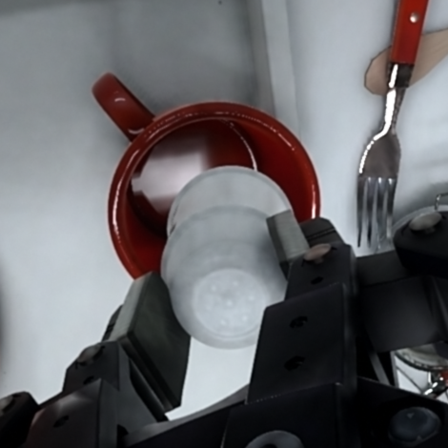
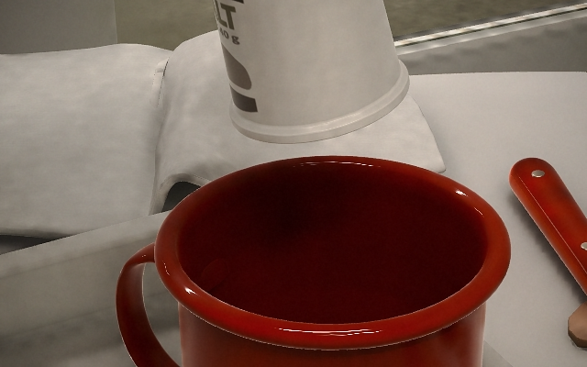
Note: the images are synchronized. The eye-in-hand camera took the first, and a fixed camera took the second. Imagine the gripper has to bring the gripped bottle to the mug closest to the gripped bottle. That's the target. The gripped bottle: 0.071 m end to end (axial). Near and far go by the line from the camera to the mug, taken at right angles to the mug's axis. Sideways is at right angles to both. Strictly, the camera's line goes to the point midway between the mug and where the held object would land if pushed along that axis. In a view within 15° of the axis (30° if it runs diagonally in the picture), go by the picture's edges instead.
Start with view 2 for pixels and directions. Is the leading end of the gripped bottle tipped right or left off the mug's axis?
Right

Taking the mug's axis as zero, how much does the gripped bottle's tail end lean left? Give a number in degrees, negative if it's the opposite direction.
10

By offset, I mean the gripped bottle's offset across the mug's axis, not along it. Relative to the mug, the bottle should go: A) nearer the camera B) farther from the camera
A
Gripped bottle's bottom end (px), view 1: [231, 229]
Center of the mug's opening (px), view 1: [219, 216]
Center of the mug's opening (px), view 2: [333, 236]
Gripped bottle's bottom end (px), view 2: [319, 99]
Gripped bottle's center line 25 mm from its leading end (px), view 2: [298, 8]
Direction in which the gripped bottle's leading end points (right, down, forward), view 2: [0.21, 0.86, 0.47]
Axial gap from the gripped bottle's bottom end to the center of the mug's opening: 36.8 mm
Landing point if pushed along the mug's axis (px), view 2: [323, 227]
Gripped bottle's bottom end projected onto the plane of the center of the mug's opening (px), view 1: [217, 204]
